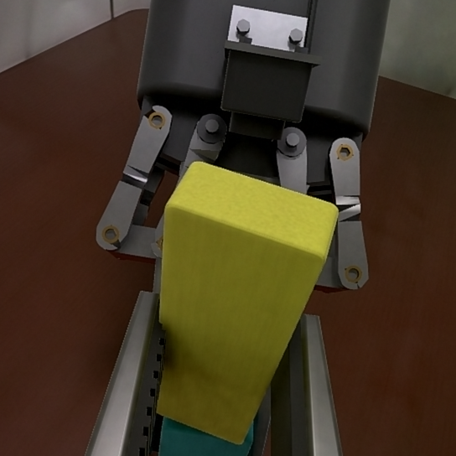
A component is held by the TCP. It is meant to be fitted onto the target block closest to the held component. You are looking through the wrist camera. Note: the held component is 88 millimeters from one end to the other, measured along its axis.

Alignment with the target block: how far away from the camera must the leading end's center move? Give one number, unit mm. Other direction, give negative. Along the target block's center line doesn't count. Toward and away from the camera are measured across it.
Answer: 0
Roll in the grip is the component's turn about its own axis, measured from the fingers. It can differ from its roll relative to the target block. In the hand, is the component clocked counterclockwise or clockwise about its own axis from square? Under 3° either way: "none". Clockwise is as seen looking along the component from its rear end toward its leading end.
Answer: clockwise
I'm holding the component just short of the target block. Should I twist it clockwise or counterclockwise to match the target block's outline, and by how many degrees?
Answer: Counterclockwise, 14 degrees.
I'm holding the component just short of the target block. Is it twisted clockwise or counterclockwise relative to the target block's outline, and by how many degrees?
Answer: Clockwise, 14 degrees.
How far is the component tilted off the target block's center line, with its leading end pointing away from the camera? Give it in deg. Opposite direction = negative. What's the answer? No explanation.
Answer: 6
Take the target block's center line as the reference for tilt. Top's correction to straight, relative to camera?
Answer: 6° away from the camera.
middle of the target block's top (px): (209, 413)
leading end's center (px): (204, 410)
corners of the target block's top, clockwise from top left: (169, 387), (254, 400), (252, 441), (162, 428)
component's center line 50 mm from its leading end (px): (225, 324)
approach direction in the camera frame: [-0.13, 0.68, 0.72]
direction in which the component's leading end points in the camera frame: [-0.11, 0.60, 0.79]
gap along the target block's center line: 2 mm
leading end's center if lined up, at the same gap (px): (210, 411)
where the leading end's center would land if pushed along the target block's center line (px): (203, 413)
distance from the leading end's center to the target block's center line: 2 mm
